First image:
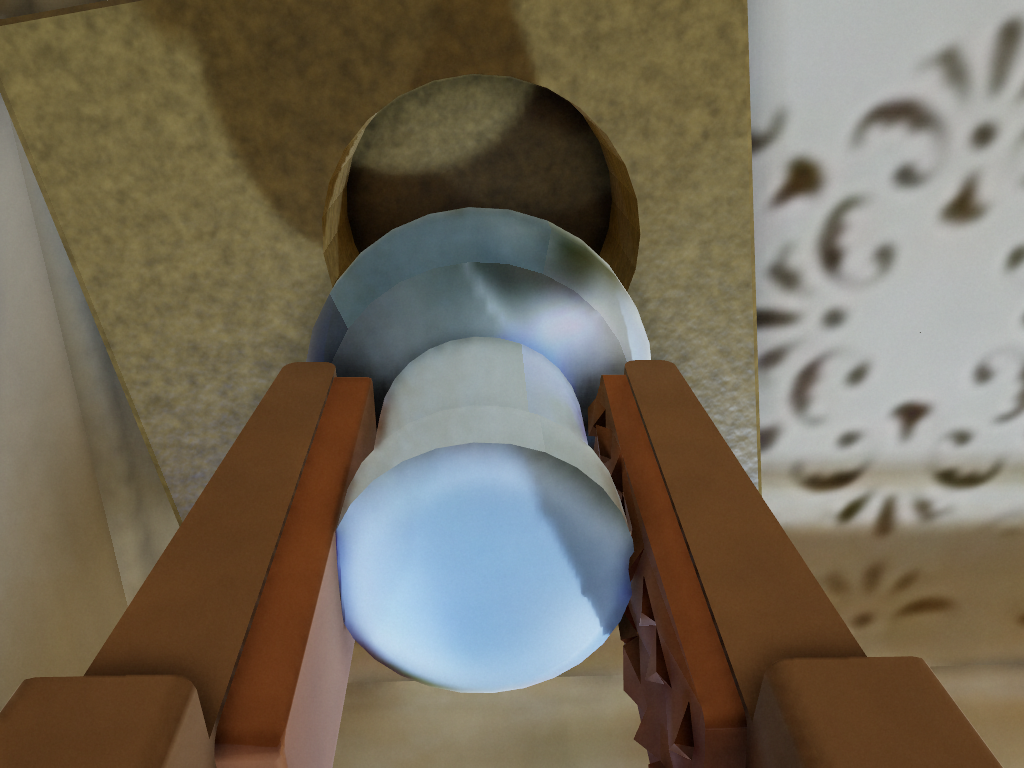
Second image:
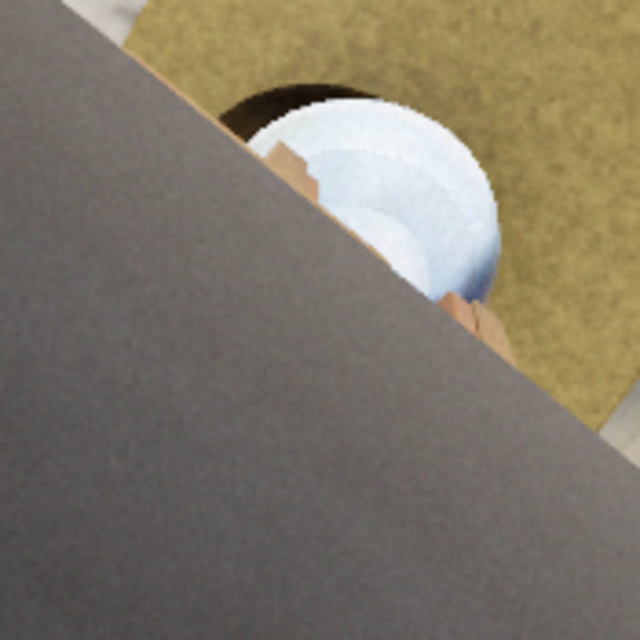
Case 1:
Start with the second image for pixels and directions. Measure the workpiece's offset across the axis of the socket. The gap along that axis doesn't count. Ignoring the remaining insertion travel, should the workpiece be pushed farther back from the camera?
Yes.
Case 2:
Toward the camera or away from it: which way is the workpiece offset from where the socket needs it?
Toward
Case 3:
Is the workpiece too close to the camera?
Yes.
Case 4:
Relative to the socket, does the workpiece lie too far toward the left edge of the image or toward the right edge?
It lies too far toward the right edge.
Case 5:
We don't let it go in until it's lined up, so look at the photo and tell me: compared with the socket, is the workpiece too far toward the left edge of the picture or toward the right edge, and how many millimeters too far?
Toward the right edge, 5.0 mm
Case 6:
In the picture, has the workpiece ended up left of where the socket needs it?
No
